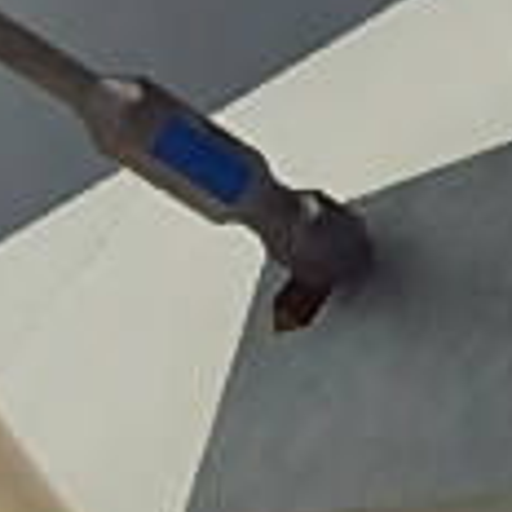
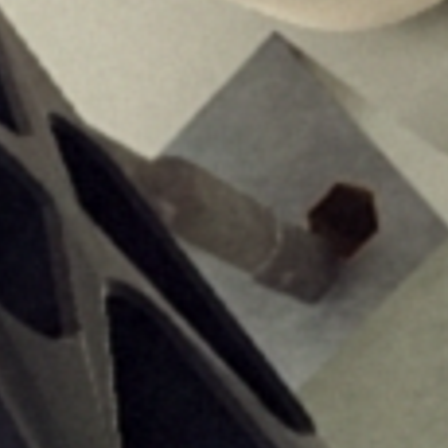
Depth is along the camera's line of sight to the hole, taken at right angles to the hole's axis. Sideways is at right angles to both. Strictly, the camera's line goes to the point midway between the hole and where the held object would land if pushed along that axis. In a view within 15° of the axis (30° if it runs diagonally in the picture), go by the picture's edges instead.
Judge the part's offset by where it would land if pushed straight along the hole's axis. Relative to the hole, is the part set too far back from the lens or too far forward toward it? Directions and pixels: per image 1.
Too far forward toward the lens, 3.3 mm.
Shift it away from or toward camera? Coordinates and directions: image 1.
Away
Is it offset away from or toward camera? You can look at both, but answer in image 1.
Toward
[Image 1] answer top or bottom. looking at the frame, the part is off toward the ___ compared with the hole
top
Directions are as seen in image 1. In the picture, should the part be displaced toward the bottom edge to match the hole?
Yes
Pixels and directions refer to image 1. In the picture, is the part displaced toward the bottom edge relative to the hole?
No
